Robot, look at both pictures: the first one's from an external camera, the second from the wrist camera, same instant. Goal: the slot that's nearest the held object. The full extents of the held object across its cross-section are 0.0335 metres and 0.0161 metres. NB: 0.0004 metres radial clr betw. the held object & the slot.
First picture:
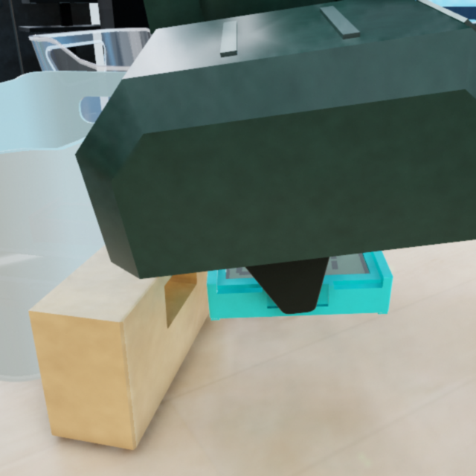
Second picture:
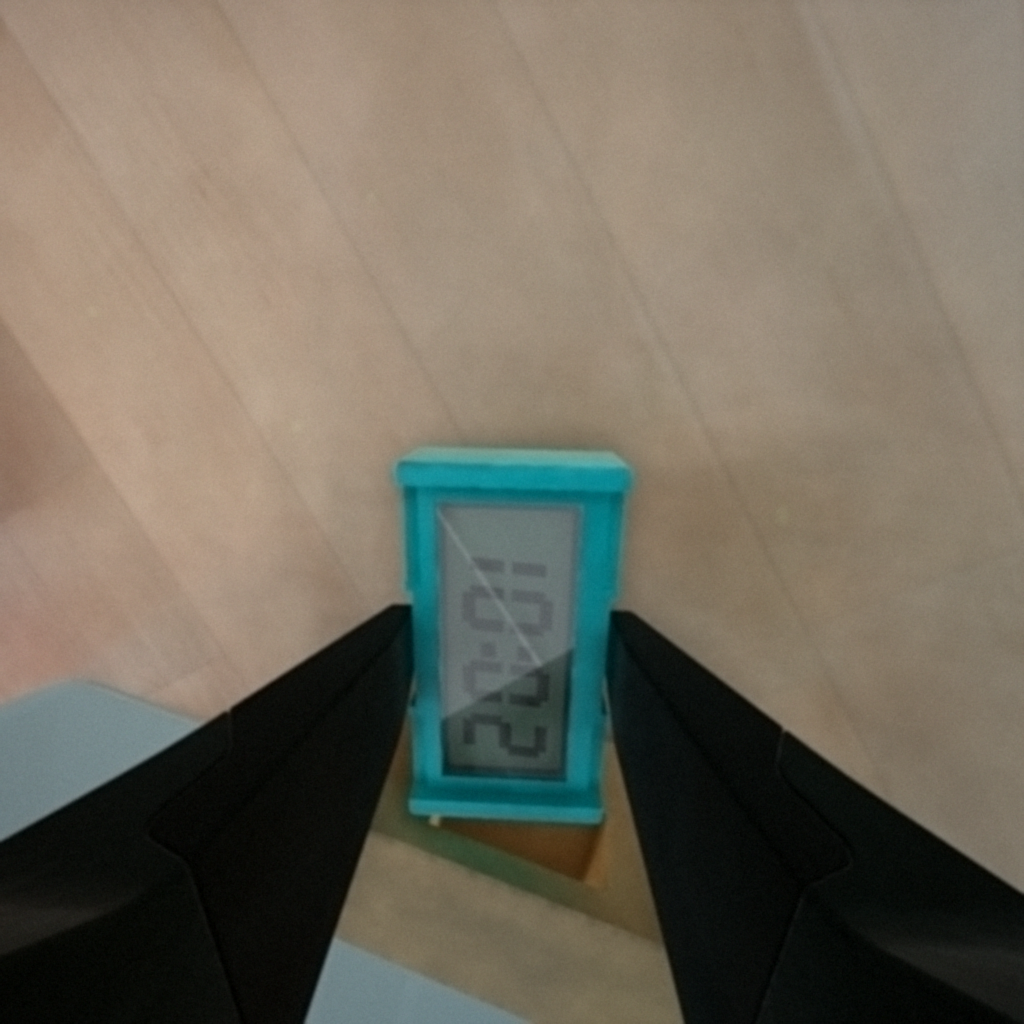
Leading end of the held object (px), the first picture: (210, 274)
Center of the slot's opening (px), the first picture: (182, 284)
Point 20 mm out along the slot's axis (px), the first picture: (235, 290)
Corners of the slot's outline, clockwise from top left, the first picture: (195, 245), (197, 283), (167, 329), (164, 286)
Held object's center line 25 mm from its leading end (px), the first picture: (277, 272)
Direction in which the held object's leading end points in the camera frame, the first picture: [-1.00, 0.04, 0.02]
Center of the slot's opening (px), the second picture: (523, 818)
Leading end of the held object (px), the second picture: (507, 782)
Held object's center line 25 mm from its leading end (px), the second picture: (510, 666)
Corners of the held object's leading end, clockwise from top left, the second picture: (428, 747), (591, 754), (602, 824), (409, 815)
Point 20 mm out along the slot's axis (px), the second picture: (550, 736)
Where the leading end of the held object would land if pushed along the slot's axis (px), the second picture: (496, 819)
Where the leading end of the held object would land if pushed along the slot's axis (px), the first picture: (186, 272)

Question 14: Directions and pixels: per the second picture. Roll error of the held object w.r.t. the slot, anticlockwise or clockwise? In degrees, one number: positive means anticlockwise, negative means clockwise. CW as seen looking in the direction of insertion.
9

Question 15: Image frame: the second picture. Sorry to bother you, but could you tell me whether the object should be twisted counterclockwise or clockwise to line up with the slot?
Clockwise

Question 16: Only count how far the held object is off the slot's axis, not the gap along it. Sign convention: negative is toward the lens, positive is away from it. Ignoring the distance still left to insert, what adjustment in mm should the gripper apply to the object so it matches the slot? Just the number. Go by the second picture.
3

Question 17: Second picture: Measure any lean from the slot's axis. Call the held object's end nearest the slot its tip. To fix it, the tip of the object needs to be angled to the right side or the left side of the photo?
It needs to be angled to the left side.

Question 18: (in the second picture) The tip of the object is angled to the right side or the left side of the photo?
It is angled to the right side.
